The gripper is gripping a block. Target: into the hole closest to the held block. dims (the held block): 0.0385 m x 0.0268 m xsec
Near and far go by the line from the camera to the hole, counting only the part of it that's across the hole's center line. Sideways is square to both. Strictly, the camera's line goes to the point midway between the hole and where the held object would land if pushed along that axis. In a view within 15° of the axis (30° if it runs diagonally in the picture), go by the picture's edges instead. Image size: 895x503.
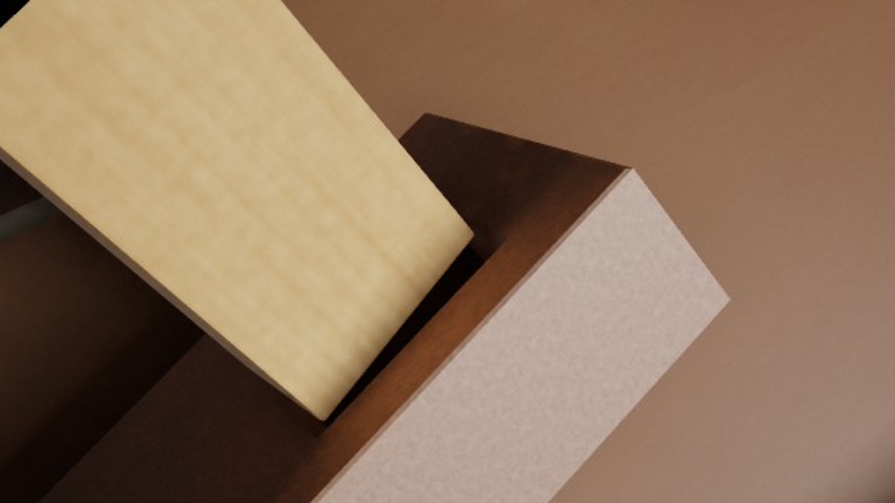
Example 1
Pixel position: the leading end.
(359, 303)
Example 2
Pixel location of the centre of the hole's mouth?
(379, 308)
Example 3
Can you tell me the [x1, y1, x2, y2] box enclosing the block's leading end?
[248, 202, 477, 424]
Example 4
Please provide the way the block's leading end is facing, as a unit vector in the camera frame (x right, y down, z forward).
[0.53, 0.61, 0.59]
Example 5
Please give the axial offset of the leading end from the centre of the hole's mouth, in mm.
3.4 mm
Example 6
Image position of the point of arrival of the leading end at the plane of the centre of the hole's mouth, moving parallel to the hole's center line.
(372, 316)
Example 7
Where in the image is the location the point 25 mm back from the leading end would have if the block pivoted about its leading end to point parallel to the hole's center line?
(256, 201)
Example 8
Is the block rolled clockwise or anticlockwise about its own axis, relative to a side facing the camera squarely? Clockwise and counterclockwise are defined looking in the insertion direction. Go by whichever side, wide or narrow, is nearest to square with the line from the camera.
anticlockwise
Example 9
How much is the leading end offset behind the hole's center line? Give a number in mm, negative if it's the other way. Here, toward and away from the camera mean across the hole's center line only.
-0.3
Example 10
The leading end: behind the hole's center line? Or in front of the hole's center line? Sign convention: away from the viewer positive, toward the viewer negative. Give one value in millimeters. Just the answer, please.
-0.3
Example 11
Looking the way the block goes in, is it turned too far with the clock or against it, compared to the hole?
Against it
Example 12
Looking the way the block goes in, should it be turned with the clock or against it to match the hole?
With it
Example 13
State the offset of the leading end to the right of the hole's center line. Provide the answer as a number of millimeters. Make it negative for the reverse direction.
-1.7
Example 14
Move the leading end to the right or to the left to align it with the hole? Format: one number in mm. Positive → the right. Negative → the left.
1.7
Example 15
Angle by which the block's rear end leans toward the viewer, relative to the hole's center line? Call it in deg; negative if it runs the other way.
9
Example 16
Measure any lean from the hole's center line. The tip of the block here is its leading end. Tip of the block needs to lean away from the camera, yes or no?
No
